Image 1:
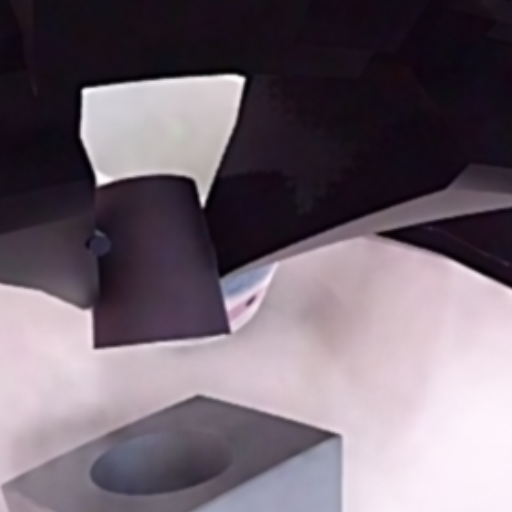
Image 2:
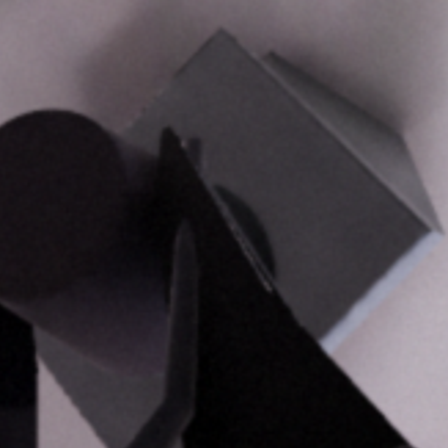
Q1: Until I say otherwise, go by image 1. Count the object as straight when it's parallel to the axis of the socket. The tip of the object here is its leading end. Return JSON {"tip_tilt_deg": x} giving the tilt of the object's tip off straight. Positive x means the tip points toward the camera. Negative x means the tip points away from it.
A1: {"tip_tilt_deg": 12}
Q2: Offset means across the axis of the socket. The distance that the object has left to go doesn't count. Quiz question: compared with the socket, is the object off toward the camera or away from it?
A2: Away from it
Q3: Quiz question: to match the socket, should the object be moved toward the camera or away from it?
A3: Toward it
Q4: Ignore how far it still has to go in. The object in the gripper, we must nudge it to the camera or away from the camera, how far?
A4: To the camera, 1.3 mm.
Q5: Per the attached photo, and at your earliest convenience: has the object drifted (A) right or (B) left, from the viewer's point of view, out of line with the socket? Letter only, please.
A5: A
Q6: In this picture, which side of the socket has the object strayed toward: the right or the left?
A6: It has strayed toward the right.
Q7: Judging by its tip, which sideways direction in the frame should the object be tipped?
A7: Right
